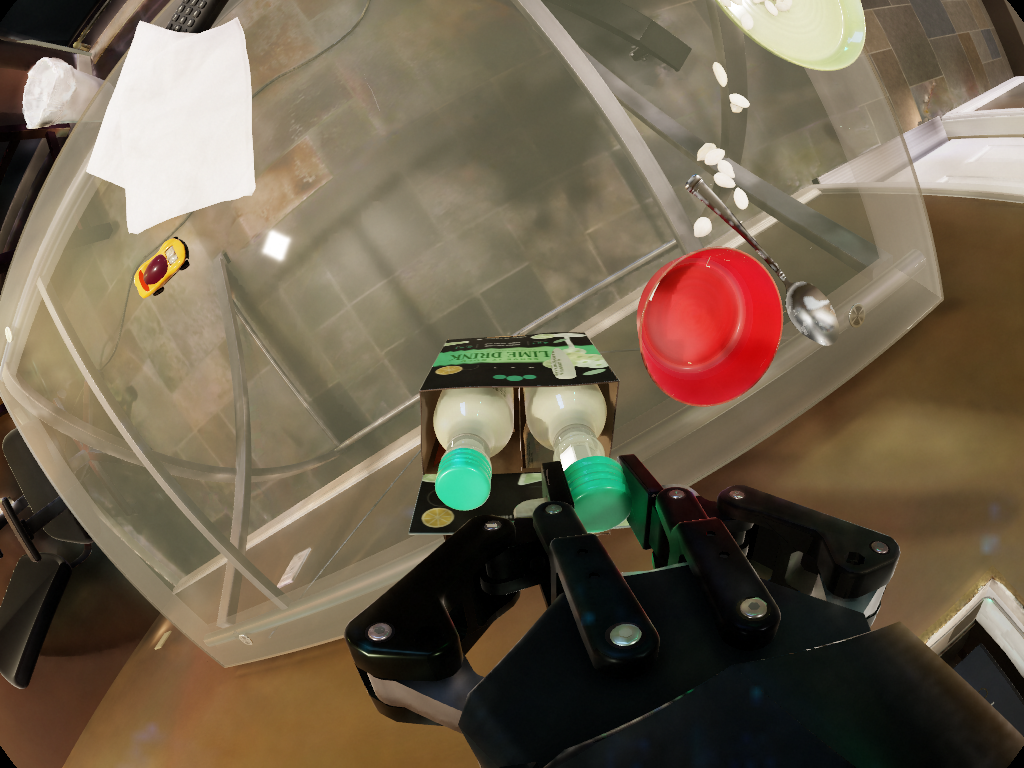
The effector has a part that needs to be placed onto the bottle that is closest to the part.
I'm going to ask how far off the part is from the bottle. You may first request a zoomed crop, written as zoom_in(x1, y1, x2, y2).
zoom_in(480, 370, 660, 550)
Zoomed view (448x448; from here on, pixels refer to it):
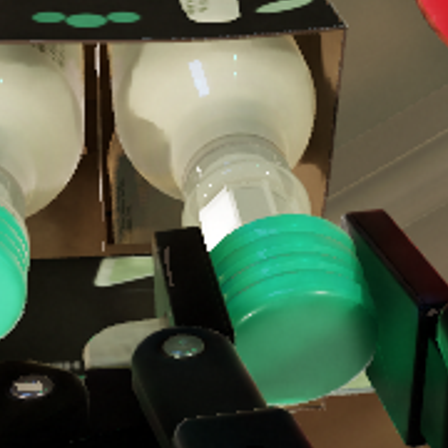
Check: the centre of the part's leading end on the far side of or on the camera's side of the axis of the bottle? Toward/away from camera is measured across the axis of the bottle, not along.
camera's side
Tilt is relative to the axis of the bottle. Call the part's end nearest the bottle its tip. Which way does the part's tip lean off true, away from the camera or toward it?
Toward
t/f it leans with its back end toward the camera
false
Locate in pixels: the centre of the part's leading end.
(277, 271)
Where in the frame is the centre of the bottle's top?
(259, 264)
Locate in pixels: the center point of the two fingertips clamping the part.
(272, 275)
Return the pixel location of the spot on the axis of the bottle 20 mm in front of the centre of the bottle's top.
(277, 328)
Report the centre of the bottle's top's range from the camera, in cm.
19.8 cm
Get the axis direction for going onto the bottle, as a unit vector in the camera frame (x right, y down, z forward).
[-0.01, -0.36, 0.93]
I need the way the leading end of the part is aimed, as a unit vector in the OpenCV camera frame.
[-0.04, -0.53, 0.85]
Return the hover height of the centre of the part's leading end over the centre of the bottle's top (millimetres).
25
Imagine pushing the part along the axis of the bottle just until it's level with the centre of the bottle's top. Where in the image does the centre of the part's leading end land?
(253, 193)
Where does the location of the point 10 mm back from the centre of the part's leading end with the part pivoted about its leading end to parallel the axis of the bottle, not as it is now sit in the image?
(288, 308)
